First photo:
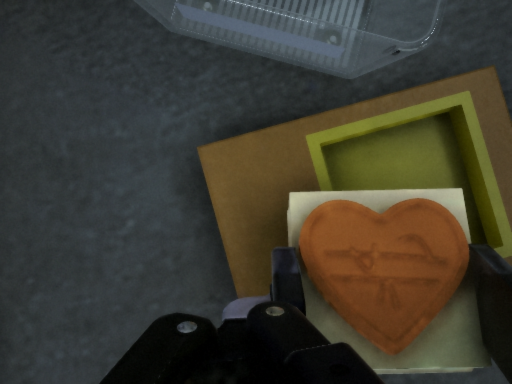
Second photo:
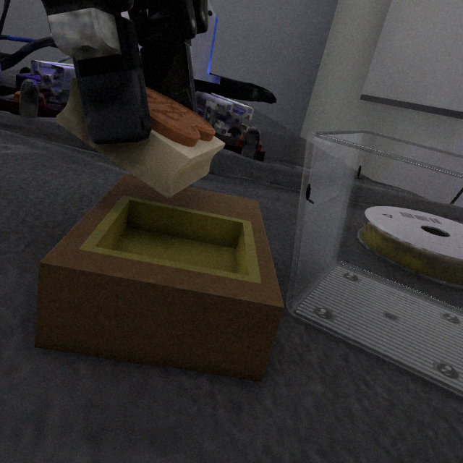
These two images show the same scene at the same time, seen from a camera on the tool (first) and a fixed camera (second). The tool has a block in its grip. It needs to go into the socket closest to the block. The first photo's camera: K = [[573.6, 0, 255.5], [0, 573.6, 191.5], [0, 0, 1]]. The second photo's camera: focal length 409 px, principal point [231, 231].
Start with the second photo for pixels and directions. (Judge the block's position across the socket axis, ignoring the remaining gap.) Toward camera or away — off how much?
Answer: 27.6 mm away from the camera.

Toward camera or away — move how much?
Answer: 27.6 mm toward the camera.

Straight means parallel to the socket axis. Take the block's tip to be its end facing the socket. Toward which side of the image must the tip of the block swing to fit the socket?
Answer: Right

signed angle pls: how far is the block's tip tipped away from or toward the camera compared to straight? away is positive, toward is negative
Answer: +6.5°

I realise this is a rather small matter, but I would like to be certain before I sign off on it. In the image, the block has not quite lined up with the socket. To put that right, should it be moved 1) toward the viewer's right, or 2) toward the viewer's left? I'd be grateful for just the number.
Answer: 1

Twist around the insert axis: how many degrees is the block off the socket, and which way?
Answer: 14.2°, clockwise

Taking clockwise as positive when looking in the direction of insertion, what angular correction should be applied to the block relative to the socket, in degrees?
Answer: -14.2°
